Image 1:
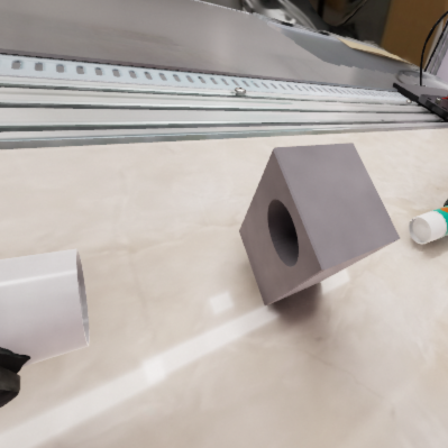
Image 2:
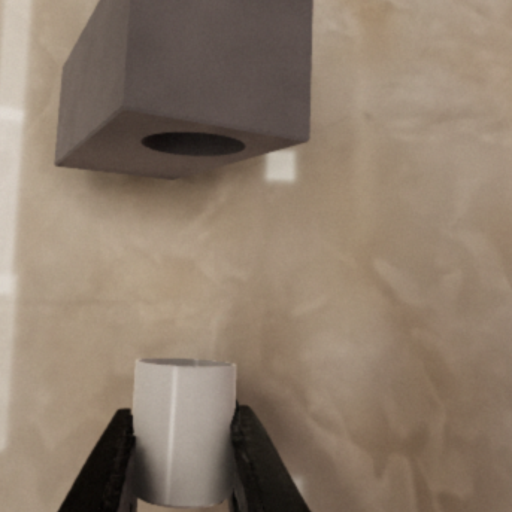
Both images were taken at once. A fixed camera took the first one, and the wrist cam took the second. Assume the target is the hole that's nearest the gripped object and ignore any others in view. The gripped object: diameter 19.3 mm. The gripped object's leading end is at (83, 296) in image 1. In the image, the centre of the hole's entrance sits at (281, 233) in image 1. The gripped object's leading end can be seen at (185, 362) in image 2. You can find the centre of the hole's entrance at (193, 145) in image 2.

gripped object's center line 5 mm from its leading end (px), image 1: (44, 305)
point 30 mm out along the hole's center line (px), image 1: (158, 267)
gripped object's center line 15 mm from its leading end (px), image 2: (182, 447)
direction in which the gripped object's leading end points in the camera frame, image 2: [0.04, -0.96, 0.26]
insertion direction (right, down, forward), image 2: [0.05, -0.99, 0.11]
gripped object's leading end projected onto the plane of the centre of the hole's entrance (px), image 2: (196, 147)
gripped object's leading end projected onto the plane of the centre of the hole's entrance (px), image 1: (282, 238)

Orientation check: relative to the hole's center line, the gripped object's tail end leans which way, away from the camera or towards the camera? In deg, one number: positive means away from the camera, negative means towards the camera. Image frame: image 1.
-7

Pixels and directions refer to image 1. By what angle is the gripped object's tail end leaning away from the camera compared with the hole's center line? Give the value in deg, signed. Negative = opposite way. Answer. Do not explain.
-7

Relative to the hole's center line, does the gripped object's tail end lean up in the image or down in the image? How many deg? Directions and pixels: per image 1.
5° up

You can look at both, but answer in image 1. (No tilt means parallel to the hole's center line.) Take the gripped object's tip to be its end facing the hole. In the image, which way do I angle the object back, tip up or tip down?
Tip up

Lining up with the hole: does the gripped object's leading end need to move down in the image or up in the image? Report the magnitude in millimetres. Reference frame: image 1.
1.5 mm up

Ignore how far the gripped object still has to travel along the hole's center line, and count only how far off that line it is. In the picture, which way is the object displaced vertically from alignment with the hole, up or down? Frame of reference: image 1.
Down

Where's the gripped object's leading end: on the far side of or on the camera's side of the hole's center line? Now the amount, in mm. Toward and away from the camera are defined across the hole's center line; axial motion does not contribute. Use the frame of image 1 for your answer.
0.7 mm to the far side

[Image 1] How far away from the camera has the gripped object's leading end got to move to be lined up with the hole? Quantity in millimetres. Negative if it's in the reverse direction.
-0.7

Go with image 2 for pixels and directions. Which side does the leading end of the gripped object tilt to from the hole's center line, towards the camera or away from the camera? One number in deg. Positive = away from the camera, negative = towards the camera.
9

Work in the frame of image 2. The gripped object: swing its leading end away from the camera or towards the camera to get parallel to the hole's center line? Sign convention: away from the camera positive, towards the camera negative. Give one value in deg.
-9
